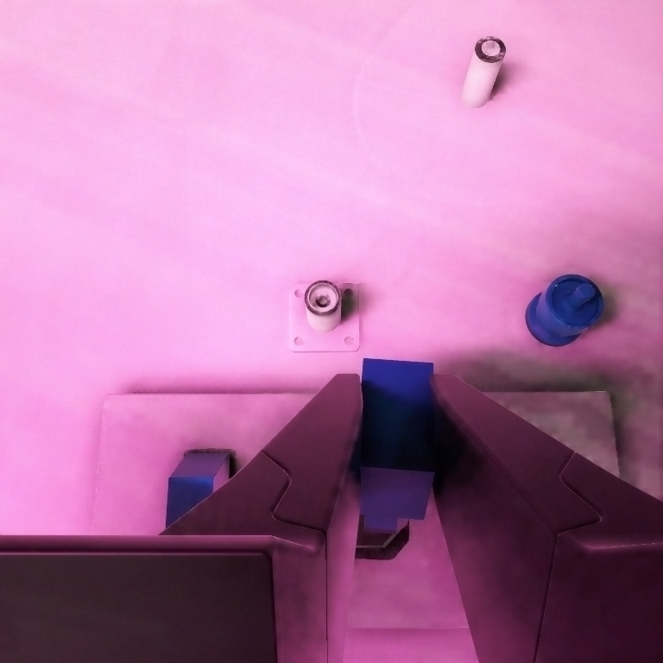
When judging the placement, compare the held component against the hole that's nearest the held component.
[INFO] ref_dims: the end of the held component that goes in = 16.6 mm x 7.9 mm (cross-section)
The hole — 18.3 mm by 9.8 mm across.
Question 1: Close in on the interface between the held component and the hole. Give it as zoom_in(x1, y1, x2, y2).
zoom_in(260, 400, 500, 640)
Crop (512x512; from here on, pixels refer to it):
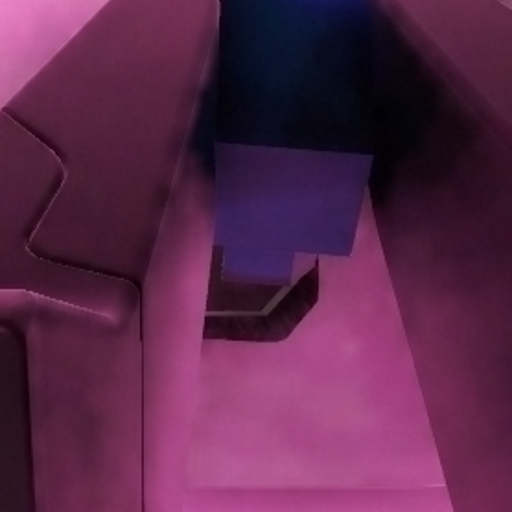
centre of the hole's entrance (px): (248, 222)
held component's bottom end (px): (271, 196)
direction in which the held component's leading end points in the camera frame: [0.01, 0.67, 0.74]
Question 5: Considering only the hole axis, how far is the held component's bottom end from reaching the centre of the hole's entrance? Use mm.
Unclear when looking along the axis: roughly 11 to 27 mm. A side view would help.
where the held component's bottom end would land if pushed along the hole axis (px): (257, 200)
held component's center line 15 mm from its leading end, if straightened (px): (285, 192)
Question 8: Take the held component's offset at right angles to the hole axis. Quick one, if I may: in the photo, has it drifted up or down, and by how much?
Up, 2 mm
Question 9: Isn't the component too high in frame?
Yes
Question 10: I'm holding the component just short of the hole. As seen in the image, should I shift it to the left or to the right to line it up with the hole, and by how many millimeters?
To the left, 1 mm
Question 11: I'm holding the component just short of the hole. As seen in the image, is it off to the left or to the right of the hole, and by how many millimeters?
To the right, 1 mm
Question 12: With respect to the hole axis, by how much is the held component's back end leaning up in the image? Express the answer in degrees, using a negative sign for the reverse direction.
27
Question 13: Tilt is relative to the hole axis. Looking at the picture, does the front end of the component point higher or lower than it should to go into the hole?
lower
